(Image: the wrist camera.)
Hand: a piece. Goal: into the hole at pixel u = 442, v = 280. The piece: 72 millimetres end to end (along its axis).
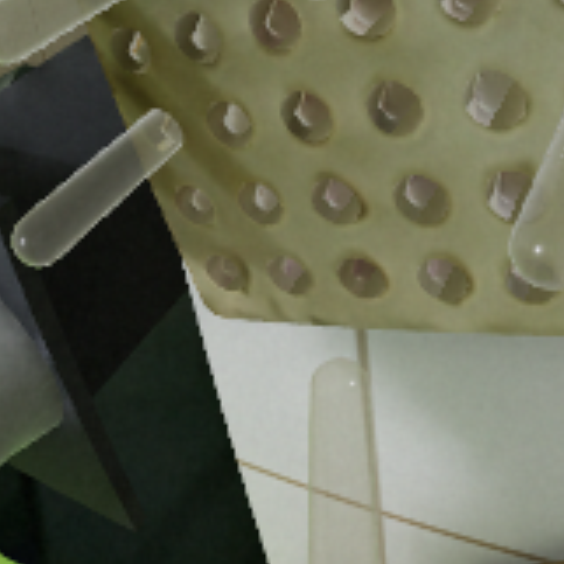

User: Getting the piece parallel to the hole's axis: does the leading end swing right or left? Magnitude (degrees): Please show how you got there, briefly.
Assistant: Leading end at [339, 363]
30 mm back along its center line: [341, 500]
If it were straight, that would be at [264, 482]
The difference has a component of 76.1 px right
At about 5.93 px/mm, that's 76.1 / 5.93 = 12.8 mm
Its rear end leans asin(12.8 / 30) = 25° that way, so its leading end points left
So: right, 25°
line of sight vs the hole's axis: 45°
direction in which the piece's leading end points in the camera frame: [-0.03, -0.60, 0.80]
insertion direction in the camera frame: [0.41, -0.51, 0.75]
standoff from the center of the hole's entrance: 35.6 mm
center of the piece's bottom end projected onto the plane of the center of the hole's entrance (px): [406, 253]
